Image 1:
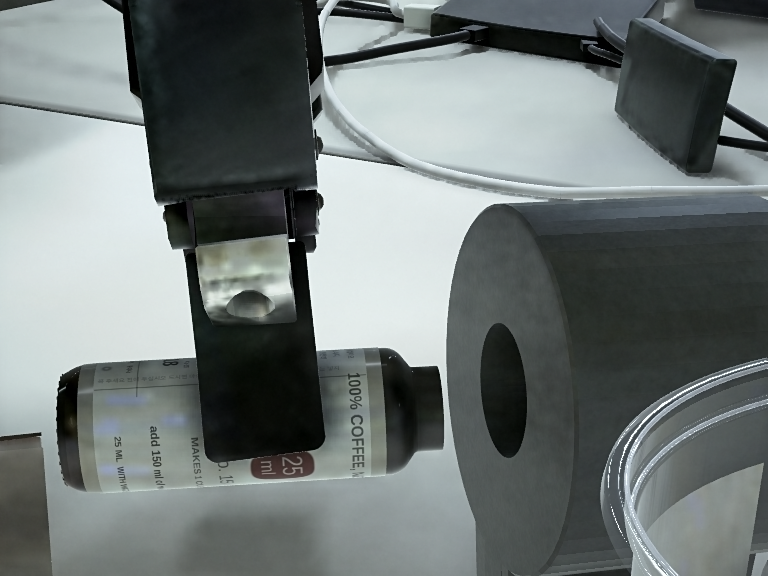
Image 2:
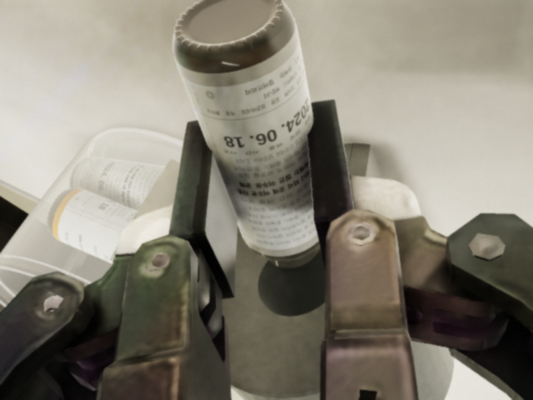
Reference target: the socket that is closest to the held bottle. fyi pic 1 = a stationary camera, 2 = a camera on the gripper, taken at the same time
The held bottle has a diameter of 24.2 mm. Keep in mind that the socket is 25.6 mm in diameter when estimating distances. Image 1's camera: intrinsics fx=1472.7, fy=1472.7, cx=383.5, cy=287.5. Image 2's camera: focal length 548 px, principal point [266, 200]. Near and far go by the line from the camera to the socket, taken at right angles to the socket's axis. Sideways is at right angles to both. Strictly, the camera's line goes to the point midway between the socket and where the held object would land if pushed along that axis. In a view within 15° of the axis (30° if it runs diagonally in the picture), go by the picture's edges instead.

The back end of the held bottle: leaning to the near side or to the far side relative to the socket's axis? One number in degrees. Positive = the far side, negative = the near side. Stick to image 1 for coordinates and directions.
11

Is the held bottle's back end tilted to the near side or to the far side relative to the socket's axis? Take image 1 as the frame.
far side

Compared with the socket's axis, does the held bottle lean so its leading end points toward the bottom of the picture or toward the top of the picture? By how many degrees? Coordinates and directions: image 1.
1° down

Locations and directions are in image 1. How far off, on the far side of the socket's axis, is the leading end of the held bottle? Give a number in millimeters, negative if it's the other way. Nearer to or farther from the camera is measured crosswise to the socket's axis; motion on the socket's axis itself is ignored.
2.8
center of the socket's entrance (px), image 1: [502, 390]
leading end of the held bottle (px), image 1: [439, 407]
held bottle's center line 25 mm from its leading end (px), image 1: [307, 415]
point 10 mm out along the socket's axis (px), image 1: [452, 394]
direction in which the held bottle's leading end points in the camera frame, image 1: [1.00, -0.05, 0.06]
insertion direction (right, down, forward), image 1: [0.96, -0.05, 0.26]
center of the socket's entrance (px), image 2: [298, 276]
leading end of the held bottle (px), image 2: [291, 244]
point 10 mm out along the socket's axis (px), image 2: [285, 257]
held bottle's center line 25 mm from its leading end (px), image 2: [274, 182]
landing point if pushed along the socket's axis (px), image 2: [306, 267]
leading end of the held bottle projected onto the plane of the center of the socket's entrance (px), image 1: [498, 403]

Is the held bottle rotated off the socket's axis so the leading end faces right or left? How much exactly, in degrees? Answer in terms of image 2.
10° left

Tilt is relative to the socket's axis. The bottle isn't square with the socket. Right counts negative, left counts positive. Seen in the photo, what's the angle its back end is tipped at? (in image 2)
-10°
